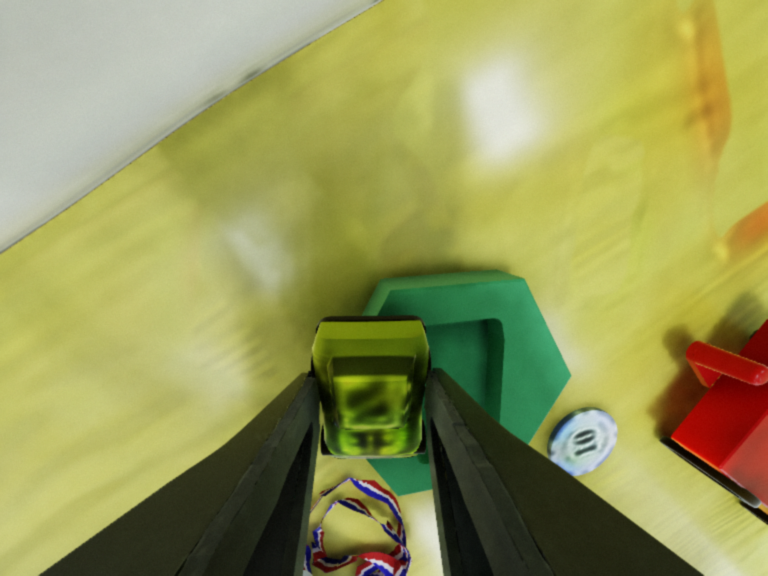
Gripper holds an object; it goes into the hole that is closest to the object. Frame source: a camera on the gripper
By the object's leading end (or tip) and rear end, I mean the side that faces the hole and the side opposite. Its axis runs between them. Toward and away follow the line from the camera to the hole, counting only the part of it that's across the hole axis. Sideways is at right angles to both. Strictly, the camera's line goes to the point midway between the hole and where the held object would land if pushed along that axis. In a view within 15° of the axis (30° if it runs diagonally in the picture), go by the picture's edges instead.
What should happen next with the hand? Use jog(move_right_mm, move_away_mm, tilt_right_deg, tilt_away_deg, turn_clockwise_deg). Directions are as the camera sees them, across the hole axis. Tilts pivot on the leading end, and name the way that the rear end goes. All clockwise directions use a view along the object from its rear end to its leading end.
jog(26.3, 25.3, 13, -5, -1)

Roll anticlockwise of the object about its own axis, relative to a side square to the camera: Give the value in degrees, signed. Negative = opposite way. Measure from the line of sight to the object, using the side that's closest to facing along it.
+2.3
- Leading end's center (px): (373,389)
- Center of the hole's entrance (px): (458,394)
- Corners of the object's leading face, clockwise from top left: (313,314), (428,313), (420,448), (328,450)
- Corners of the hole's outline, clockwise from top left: (411,327), (506,316), (498,450), (414,466)
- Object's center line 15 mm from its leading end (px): (372,425)
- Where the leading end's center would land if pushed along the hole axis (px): (369,377)
